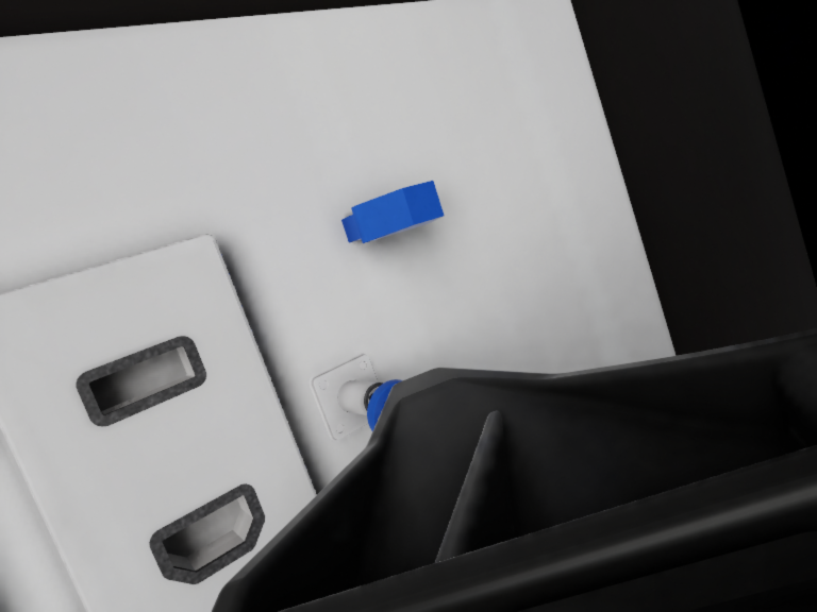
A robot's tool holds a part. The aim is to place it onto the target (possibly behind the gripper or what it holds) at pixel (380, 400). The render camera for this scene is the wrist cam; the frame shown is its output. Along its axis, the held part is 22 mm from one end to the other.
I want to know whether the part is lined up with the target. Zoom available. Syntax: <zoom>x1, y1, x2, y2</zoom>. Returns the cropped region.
<zoom>350, 340, 460, 450</zoom>
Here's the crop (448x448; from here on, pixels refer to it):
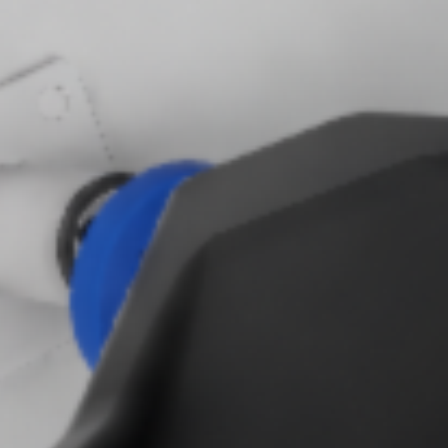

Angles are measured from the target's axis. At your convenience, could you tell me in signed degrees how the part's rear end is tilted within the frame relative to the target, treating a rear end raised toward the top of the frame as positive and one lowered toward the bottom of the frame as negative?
-6°

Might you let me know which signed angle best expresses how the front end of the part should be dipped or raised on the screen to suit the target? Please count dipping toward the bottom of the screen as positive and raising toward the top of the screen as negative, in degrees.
+6°

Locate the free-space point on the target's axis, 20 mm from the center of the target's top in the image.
(312, 268)

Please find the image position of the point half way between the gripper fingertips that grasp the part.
(338, 251)

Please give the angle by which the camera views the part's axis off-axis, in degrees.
34 degrees

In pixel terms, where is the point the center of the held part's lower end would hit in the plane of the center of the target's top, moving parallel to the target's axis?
(139, 277)

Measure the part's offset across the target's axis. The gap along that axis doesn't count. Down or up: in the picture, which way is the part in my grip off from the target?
down

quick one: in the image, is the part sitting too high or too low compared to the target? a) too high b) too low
b

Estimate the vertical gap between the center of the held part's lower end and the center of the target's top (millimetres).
4.2 mm

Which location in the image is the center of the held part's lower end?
(175, 282)

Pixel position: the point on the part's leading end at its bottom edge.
(149, 407)

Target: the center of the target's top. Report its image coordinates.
(123, 243)

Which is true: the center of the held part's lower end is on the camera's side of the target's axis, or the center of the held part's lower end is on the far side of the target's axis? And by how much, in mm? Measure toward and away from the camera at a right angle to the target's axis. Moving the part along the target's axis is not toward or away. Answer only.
far side, 1.4 mm

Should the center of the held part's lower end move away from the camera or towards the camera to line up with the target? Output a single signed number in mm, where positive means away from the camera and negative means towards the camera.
-1.4

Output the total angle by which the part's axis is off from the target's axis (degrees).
7 degrees

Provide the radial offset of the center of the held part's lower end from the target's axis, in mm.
2.3 mm
